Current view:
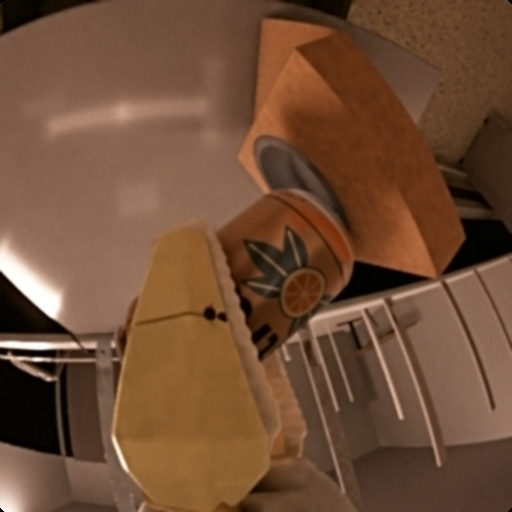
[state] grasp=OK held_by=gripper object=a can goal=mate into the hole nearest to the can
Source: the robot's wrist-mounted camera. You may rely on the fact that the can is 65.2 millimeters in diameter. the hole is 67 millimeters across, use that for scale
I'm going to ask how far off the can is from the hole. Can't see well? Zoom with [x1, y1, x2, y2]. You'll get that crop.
[180, 90, 460, 370]
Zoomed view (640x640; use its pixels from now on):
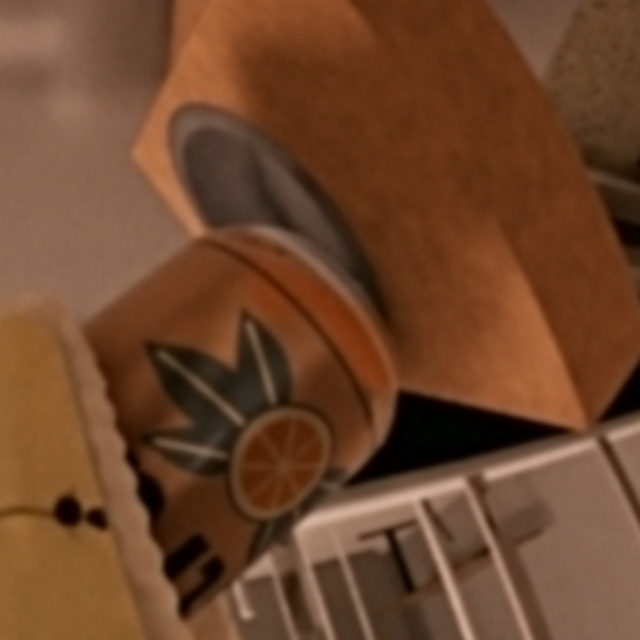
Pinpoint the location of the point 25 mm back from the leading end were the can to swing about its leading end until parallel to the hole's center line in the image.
x=239, y=383
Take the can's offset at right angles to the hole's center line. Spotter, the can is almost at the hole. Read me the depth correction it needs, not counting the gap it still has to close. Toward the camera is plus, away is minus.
-5 mm
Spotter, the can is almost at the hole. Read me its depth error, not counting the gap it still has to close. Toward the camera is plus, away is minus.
+5 mm
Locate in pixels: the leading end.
x=316, y=317
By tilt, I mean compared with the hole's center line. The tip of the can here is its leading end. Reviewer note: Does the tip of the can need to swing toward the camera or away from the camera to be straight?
The tip needs to swing 5° toward the camera.
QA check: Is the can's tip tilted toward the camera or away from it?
The tip is tilted 5° away from the camera.
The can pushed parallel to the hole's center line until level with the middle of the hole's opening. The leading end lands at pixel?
x=330, y=305
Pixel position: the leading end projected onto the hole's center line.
x=253, y=251
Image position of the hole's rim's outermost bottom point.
x=350, y=343
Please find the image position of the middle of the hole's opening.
x=267, y=240
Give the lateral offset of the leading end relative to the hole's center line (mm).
23
